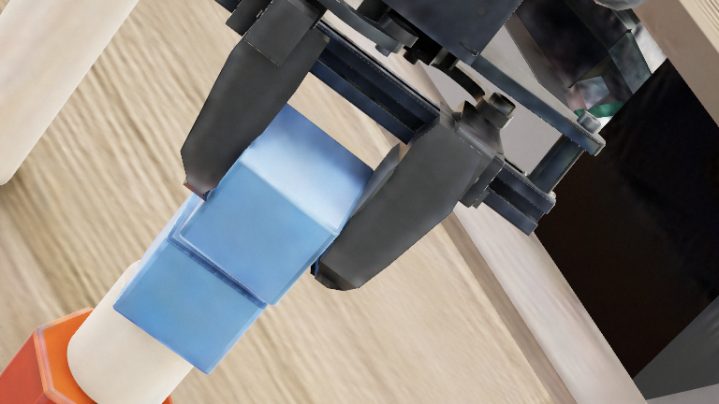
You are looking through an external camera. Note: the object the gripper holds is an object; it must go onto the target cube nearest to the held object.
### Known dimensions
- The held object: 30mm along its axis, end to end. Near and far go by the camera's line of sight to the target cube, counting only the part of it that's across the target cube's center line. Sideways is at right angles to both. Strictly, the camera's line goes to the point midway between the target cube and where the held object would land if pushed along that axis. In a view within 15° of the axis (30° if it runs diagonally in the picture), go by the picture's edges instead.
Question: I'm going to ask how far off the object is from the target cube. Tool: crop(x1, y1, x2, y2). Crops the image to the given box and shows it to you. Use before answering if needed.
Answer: crop(100, 80, 410, 390)
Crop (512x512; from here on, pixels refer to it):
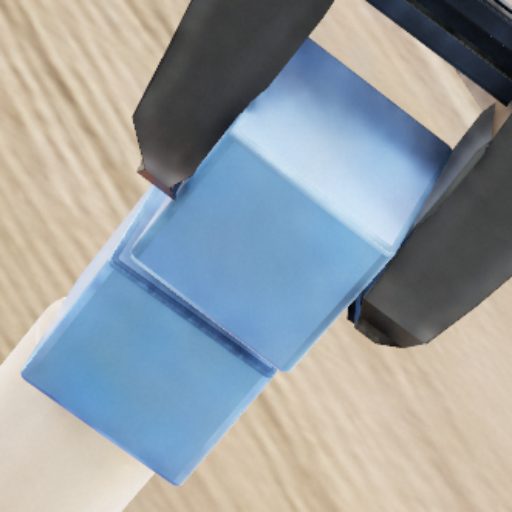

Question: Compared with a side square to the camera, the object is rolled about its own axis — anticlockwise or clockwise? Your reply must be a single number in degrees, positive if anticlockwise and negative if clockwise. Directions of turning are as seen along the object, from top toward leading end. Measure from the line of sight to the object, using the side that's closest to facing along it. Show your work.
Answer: Across its leading end, its midline runs from (161, 204) to (318, 324)
Square to the camera, that would run from (164, 200) to (315, 328)
So it's rolled about 5° anticlockwise
Answer: 5

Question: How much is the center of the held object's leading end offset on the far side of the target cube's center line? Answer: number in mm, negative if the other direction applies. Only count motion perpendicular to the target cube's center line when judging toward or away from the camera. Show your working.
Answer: Leading end at (240, 264), target cube at (222, 266)
Gap along the axis ≈ 4.2 mm
Pushed straight on, it lands at (225, 281)
Its miss has a component of 9.7 px nearer to the camera
Scale that way ≈ 4.15 px/mm
Offset = 9.7 / 4.15 = 2.3 mm
Answer: -2.3

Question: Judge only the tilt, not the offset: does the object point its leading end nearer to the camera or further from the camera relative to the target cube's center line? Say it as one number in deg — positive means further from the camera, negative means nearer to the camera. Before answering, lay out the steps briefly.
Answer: Leading end at (240, 264)
30 mm back along its center line: (346, 140)
If it were straight, that would be at (346, 134)
The difference has a component of 4.7 px nearer to the camera
At about 4.04 px/mm, that's 4.7 / 4.04 = 1.2 mm
Its top leans asin(1.2 / 30) = 2° that way, so its leading end points further from the camera
Answer: 2
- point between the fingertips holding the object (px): (266, 242)
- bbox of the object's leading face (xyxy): [124, 152, 350, 380]
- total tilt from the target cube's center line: 2°
